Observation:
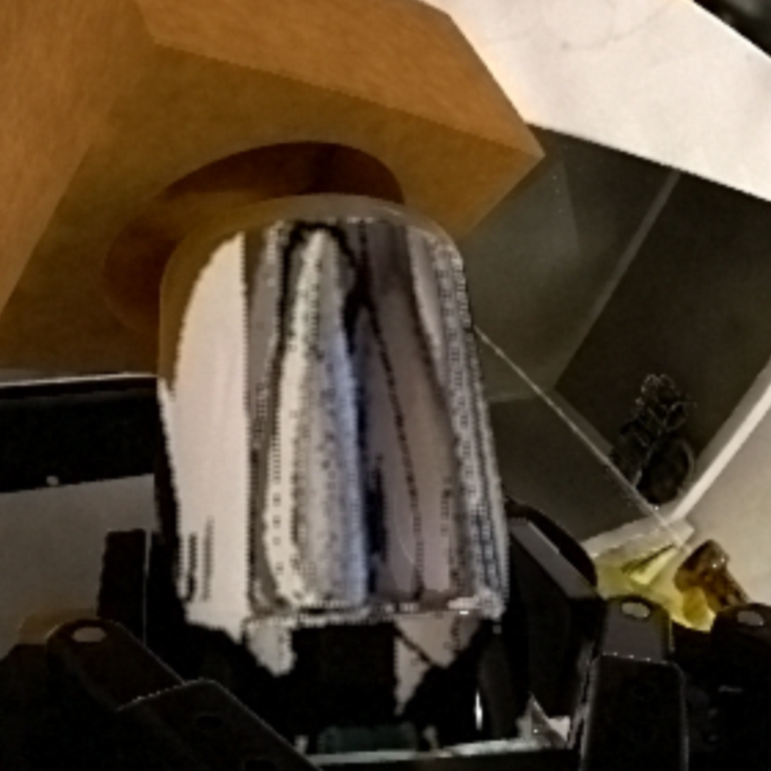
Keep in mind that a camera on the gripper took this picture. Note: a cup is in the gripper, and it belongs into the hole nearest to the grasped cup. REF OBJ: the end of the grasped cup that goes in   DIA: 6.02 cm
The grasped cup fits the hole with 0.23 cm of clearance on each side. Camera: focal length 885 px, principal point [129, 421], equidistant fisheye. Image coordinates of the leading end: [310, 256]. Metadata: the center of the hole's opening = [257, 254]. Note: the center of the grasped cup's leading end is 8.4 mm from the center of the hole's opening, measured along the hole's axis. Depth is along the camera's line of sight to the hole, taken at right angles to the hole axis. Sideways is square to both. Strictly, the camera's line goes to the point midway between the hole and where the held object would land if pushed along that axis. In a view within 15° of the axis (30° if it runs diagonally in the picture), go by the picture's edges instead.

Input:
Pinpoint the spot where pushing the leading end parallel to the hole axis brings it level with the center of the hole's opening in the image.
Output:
[295, 223]

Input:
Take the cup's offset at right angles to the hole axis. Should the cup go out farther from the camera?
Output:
Yes

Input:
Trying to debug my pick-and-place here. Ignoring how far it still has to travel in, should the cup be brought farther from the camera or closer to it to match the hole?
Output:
Farther

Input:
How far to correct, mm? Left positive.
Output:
9.6 mm

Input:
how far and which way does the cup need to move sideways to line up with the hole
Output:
9.6 mm left

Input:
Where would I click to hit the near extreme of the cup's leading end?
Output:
[281, 191]

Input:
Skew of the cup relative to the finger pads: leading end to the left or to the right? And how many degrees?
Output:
0 degrees

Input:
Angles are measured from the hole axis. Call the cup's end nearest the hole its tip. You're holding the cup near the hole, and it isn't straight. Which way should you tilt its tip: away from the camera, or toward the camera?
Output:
away

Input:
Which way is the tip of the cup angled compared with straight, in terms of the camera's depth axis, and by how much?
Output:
Toward the camera, 7°
